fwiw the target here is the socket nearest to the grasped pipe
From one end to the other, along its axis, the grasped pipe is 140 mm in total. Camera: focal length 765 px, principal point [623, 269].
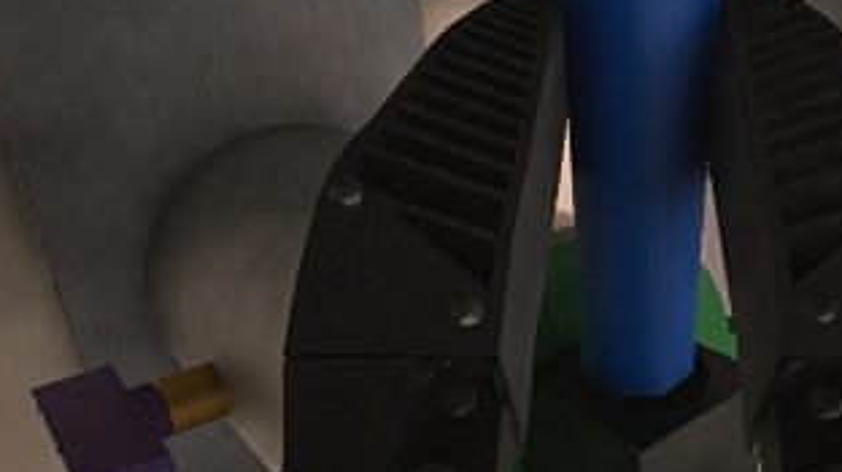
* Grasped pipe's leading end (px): [637, 359]
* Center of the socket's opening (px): [639, 373]
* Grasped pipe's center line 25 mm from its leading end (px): [638, 264]
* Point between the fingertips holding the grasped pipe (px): [637, 41]
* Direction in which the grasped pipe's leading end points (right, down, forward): [0.01, 0.77, 0.63]
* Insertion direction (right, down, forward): [0.00, 0.91, 0.41]
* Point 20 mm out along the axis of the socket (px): [641, 288]
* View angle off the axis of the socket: 57.8°
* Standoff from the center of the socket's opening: 5.0 mm
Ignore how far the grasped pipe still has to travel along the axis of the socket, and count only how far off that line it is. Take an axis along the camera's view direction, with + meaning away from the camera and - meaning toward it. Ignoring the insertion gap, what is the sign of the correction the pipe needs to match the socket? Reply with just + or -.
+
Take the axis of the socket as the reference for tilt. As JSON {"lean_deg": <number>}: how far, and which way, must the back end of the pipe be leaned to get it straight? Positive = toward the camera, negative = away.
{"lean_deg": -14.9}
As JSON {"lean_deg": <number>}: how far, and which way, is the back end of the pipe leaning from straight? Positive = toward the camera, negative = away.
{"lean_deg": 14.9}
